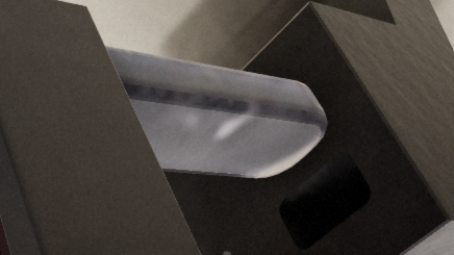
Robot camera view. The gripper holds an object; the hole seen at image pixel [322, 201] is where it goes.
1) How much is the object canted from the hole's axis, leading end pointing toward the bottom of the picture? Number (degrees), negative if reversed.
0
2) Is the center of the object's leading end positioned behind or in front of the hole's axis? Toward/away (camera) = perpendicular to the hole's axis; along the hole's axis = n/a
in front
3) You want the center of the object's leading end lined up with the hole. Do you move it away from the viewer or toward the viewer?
away
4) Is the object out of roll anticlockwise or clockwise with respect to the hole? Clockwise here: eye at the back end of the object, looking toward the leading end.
anticlockwise
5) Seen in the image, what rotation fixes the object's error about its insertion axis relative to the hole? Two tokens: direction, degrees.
clockwise 2
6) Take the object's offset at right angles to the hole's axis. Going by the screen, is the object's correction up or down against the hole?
The correction is down on the screen.
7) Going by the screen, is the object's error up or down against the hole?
The error is up on the screen.
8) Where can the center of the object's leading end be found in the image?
[301, 133]
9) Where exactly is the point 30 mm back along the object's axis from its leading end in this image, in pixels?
[176, 117]
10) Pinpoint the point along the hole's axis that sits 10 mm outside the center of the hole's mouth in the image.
[287, 199]
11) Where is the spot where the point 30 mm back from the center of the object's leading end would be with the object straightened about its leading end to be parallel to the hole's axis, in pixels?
[178, 116]
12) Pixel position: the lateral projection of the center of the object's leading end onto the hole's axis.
[286, 199]
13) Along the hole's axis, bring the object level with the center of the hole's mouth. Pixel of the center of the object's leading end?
[336, 138]
